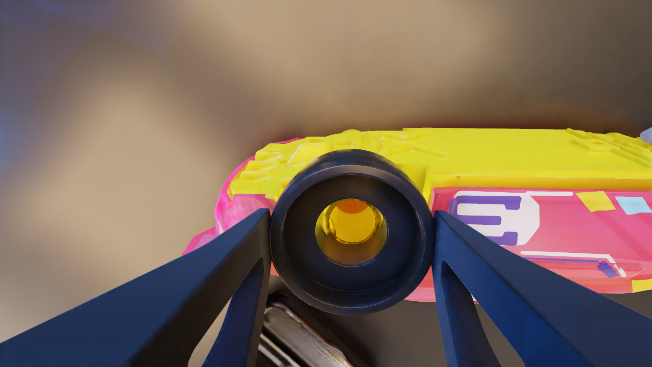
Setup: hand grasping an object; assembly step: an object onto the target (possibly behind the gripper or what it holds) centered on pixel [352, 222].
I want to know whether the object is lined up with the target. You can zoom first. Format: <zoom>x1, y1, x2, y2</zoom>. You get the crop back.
<zoom>230, 110, 430, 310</zoom>
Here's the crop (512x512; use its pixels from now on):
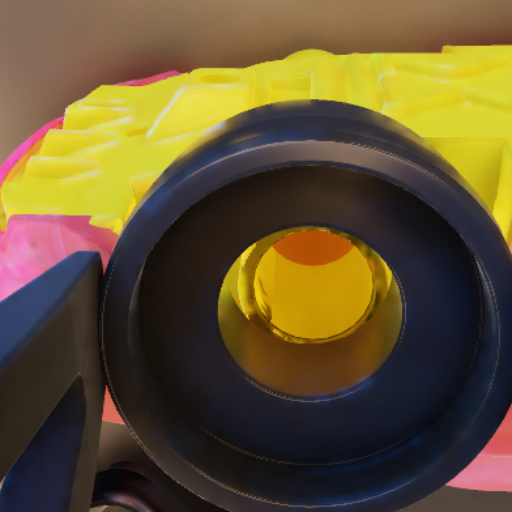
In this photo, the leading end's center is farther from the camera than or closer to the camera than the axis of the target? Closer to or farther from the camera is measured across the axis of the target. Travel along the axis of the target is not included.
Closer
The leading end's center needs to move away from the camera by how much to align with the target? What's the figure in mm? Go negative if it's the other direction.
+4.7
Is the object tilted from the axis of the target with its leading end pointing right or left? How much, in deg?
Left, 0.3°
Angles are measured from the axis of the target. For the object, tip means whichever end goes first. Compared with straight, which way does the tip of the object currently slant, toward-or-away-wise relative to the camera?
Away from the camera
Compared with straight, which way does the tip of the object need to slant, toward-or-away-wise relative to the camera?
Toward the camera
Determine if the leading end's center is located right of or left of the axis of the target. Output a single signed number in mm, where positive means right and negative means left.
-0.6
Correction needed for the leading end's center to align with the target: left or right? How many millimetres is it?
Right, 0.6 mm
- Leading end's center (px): (308, 266)
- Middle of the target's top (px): (313, 288)
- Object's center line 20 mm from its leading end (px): (309, 332)
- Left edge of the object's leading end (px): (137, 266)
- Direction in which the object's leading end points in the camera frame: [0.05, -0.29, 0.95]
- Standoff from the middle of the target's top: 3.5 mm
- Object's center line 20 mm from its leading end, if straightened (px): (308, 338)
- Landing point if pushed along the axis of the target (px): (308, 256)
